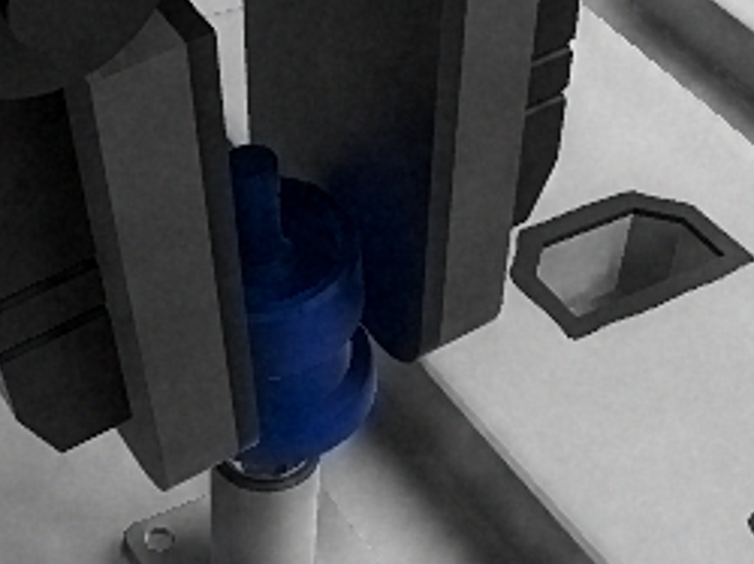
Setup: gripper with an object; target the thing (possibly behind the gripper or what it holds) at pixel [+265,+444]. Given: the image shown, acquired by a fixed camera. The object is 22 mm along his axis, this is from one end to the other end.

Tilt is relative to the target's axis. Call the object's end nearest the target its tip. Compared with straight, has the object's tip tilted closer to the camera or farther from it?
Farther from the camera.
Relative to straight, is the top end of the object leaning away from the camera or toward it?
It leans 4.5 degrees toward the camera.
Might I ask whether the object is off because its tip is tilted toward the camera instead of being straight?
No
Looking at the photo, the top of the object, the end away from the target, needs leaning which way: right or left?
right
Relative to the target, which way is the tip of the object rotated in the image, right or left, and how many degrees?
Right, 5.9 degrees
